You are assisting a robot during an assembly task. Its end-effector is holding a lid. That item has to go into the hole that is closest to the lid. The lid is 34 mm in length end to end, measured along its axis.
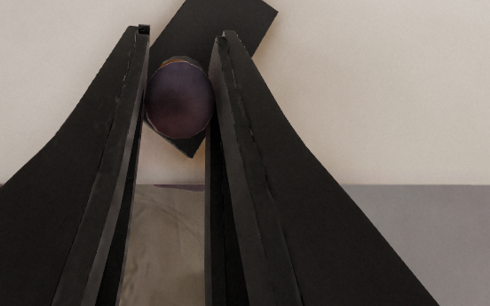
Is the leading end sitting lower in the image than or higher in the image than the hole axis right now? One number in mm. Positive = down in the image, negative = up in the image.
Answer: +6.5
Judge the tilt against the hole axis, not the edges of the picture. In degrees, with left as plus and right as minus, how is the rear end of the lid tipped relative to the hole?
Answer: +8°
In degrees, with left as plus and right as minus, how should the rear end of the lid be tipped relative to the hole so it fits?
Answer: -8°
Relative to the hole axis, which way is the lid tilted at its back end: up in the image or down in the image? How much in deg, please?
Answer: Down, 2°
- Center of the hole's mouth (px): (181, 84)
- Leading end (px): (173, 105)
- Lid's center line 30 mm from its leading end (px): (179, 99)
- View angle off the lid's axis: 3°
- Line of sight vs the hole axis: 14°
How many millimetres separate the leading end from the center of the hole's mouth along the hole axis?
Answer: Unclear when looking along the axis: probably 4 to 17 mm. A side view would help.
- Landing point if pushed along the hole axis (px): (169, 107)
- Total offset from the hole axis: 7.6 mm
